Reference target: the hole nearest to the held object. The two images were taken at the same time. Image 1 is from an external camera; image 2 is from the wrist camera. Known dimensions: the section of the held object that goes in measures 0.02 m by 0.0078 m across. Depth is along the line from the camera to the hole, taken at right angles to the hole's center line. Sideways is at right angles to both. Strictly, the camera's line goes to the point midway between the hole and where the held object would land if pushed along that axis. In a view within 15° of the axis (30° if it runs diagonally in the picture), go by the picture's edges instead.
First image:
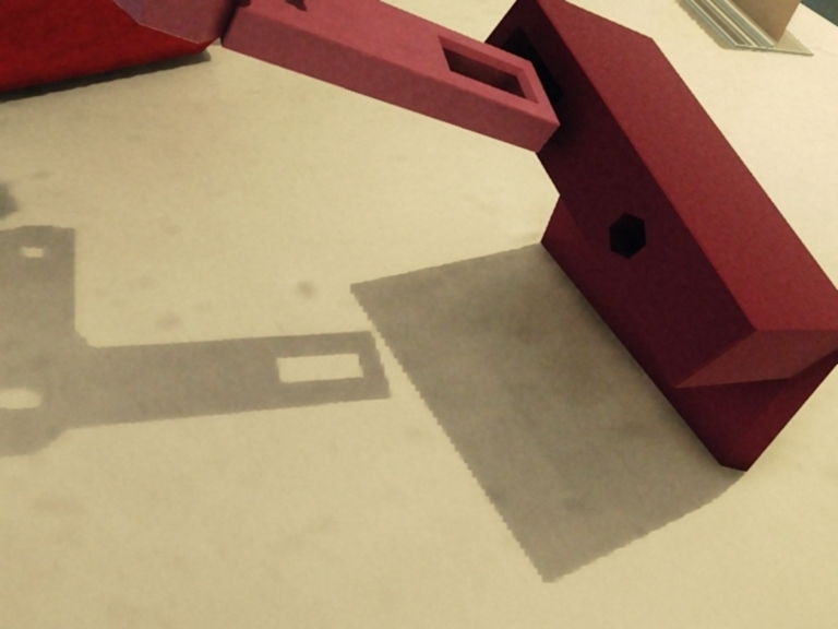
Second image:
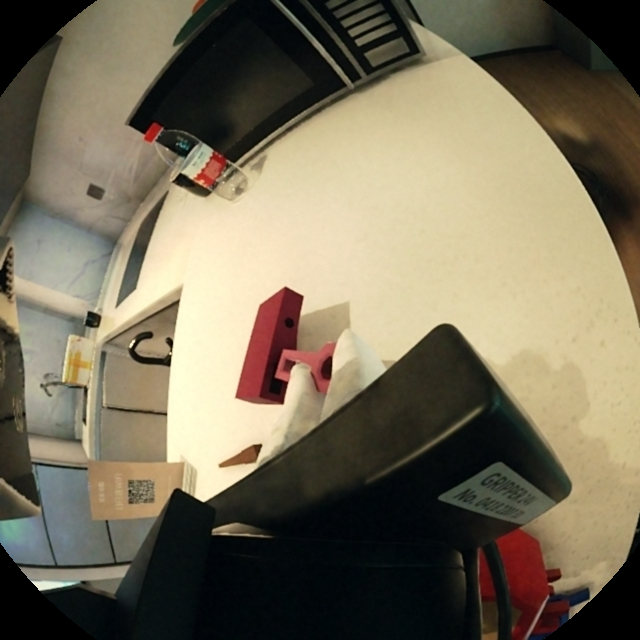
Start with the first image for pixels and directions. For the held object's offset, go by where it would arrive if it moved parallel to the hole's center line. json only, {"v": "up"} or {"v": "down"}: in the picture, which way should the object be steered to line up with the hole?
{"v": "up"}
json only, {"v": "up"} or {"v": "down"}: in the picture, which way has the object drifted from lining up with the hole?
{"v": "down"}
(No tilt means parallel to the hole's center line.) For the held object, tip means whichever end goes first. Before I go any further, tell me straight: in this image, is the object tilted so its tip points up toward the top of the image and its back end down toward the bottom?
No
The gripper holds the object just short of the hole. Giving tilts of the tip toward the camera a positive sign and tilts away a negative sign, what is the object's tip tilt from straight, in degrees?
+13.2°
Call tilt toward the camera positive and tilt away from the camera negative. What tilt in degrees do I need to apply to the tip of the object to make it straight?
-13.2°
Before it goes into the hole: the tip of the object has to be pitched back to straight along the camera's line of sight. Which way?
Away from the lens
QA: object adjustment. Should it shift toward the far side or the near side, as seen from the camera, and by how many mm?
Far side, 8.1 mm
